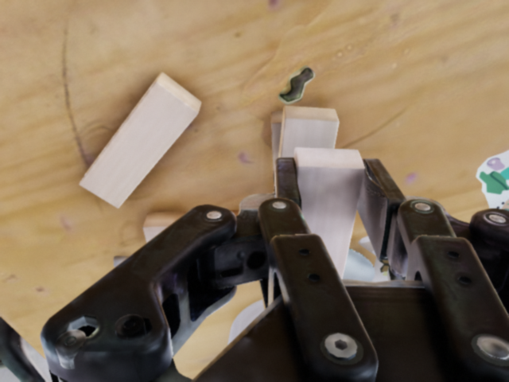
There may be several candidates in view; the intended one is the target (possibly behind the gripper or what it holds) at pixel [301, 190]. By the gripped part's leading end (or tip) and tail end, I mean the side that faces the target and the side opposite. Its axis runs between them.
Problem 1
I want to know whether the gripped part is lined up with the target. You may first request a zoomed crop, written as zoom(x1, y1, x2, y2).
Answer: zoom(180, 0, 480, 300)
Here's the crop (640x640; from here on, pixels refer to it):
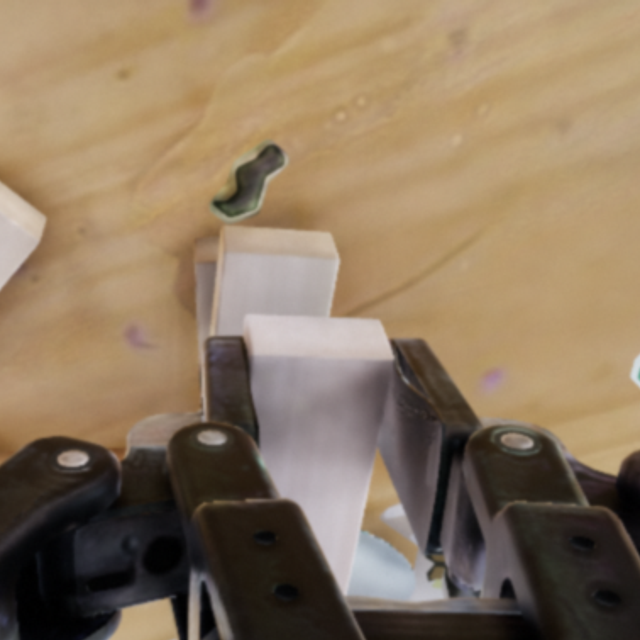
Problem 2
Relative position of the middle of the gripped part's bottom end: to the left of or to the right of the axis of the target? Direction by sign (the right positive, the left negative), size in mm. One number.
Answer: 3.8
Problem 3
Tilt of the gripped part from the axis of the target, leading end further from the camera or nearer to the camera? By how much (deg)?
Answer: 0 degrees
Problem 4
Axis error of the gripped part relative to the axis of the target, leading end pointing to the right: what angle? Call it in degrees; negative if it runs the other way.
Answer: -1
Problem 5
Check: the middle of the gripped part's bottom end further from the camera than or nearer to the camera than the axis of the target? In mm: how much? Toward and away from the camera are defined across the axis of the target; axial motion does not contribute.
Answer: 2.2 mm nearer
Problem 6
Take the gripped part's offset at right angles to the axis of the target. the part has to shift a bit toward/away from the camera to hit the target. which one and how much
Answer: away, 2.2 mm
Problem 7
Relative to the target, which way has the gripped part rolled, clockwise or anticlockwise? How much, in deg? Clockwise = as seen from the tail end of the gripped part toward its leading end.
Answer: 1 degree anticlockwise
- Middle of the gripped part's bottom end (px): [288, 480]
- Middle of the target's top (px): [259, 405]
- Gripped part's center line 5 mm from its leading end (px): [291, 496]
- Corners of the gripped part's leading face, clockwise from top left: [244, 312], [380, 317], [323, 614], [214, 611]
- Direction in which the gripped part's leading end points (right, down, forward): [0.01, -0.56, 0.83]
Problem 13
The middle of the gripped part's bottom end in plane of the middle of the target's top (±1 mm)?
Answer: No
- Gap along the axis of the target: 31.2 mm
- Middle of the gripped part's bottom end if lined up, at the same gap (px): [270, 491]
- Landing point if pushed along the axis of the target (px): [275, 395]
